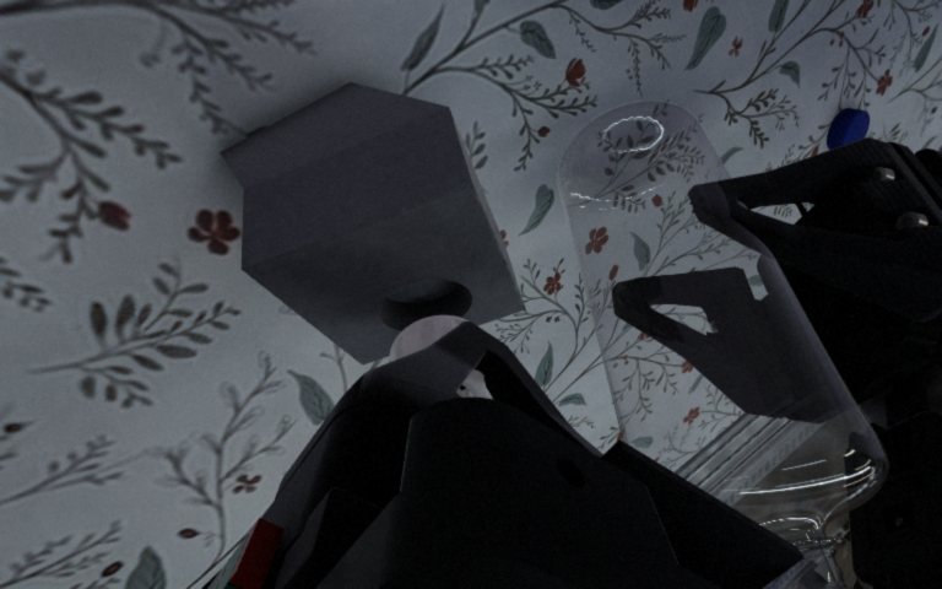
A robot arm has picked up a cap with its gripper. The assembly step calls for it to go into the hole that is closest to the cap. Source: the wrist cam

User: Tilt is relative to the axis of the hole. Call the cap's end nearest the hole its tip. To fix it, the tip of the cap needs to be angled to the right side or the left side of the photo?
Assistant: It needs to be angled to the left side.
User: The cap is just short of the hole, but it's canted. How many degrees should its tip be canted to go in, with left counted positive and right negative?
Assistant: +1.9°
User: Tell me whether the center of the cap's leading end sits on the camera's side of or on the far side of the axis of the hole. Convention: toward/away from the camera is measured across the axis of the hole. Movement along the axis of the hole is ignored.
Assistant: camera's side
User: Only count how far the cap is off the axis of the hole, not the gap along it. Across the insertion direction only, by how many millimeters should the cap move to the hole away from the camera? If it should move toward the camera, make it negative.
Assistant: +4.3 mm
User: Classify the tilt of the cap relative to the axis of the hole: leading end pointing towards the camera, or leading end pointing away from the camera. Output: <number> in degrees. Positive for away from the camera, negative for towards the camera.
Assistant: +25.3
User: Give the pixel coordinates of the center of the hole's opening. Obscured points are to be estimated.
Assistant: x=426, y=307
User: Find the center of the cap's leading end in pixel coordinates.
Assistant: x=440, y=356
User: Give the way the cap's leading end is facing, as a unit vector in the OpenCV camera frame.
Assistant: [-0.15, -0.52, 0.84]
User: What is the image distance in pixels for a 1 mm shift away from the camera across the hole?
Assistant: 1.7
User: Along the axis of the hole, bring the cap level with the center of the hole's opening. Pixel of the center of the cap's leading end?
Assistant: x=428, y=299
